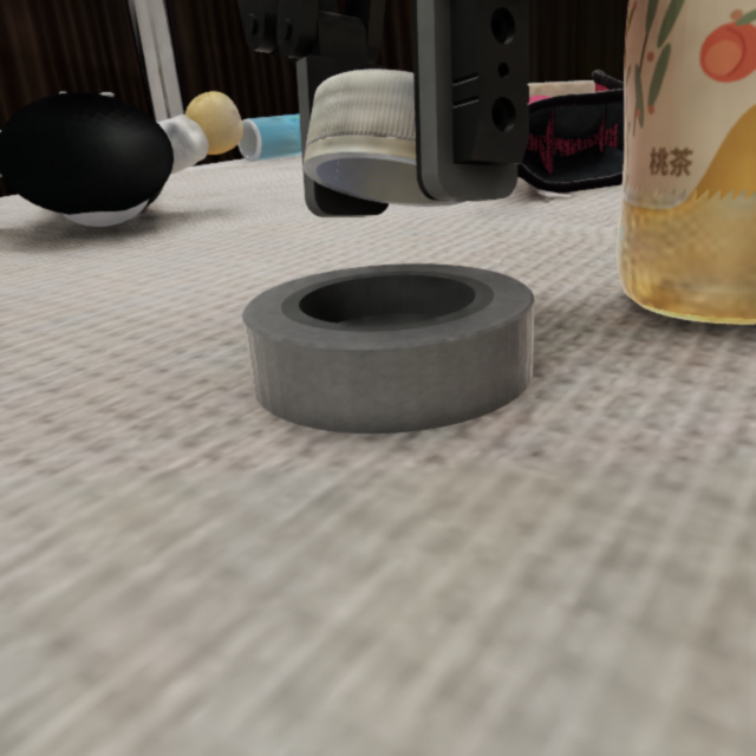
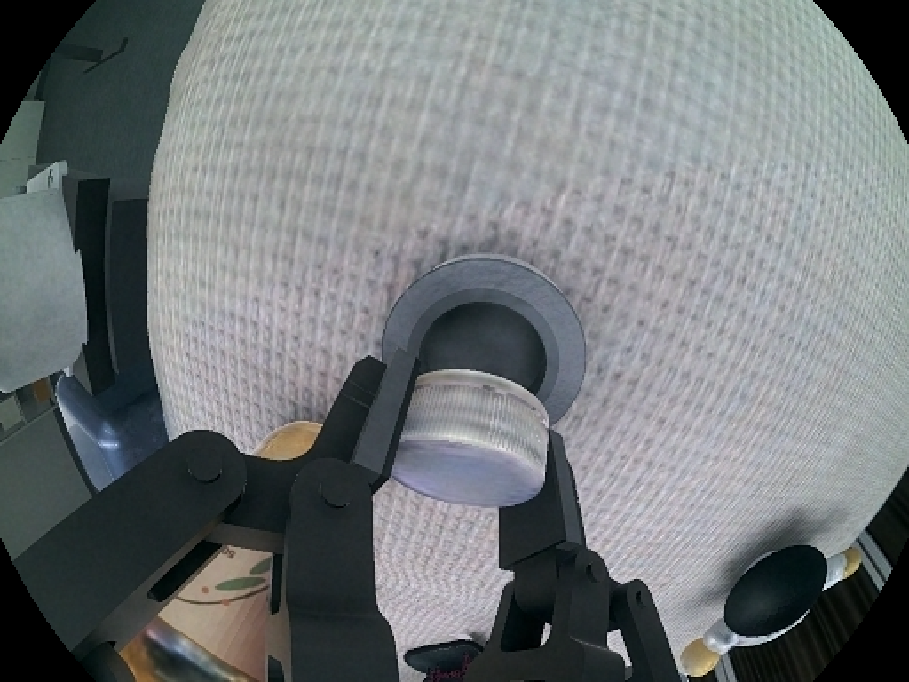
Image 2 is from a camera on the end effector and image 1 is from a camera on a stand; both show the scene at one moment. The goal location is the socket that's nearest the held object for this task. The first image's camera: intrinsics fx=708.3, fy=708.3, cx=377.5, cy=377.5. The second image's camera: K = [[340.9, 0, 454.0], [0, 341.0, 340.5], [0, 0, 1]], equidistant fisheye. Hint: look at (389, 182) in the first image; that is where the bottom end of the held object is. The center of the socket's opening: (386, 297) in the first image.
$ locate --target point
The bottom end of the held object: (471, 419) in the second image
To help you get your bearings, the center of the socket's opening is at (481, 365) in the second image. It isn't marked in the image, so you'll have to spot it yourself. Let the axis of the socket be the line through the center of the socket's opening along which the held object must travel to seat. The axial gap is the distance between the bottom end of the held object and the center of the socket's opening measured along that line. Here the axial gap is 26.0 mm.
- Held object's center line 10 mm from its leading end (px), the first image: (395, 139)
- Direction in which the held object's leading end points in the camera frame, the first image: [-0.14, 0.99, 0.00]
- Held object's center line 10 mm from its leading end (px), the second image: (464, 452)
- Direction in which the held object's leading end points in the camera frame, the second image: [0.19, -0.69, 0.69]
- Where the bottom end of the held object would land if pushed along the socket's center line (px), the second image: (479, 376)
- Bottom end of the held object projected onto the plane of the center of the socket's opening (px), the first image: (395, 292)

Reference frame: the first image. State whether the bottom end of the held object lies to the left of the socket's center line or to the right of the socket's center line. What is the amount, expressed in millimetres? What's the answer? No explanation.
2 mm right

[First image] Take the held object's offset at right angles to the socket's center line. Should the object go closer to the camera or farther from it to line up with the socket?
Closer

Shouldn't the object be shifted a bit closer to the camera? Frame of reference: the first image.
Yes

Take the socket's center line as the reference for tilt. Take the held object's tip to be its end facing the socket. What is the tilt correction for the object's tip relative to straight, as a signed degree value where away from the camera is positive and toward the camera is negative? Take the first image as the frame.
+22°

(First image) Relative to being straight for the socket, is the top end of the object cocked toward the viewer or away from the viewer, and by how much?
Away from the viewer, 22°

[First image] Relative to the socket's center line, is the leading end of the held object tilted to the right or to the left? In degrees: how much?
11° left

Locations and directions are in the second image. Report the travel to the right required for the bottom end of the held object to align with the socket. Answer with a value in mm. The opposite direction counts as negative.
0

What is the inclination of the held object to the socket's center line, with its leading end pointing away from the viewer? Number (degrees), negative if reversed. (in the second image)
-25

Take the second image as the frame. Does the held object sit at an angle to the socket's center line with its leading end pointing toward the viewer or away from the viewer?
Toward
